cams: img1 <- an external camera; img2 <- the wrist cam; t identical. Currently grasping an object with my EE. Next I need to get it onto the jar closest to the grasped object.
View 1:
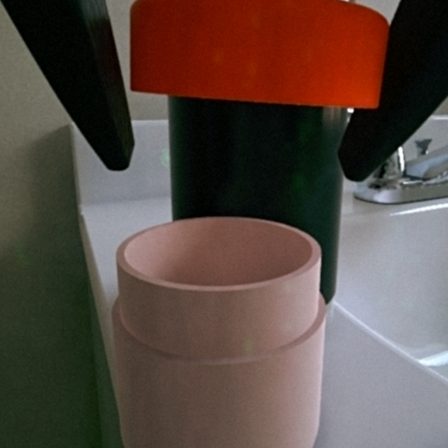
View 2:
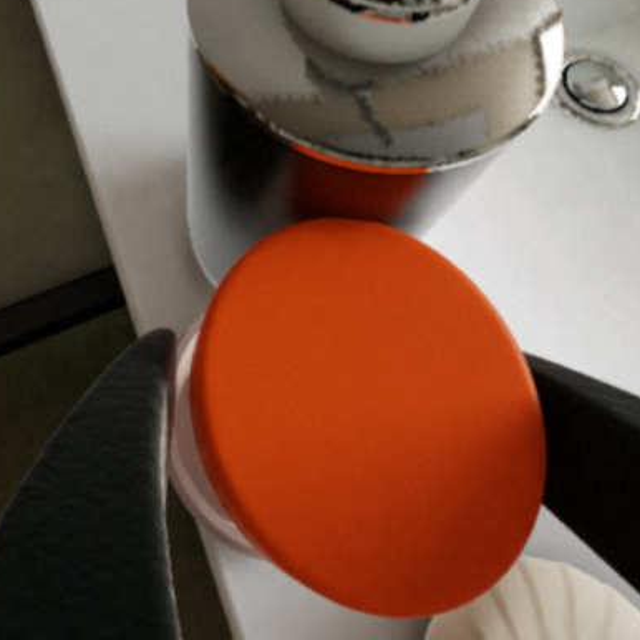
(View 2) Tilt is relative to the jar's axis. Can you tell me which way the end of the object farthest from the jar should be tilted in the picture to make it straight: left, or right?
Left
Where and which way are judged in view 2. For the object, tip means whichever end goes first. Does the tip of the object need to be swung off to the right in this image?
Yes.
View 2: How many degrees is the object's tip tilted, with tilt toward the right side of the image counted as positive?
-3°
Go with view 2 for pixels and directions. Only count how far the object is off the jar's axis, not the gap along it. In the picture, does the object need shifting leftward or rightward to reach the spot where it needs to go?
It needs shifting leftward.
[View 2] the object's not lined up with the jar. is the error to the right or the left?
to the right
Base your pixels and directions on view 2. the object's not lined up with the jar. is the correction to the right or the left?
to the left
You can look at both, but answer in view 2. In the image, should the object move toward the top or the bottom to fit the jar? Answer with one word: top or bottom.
top
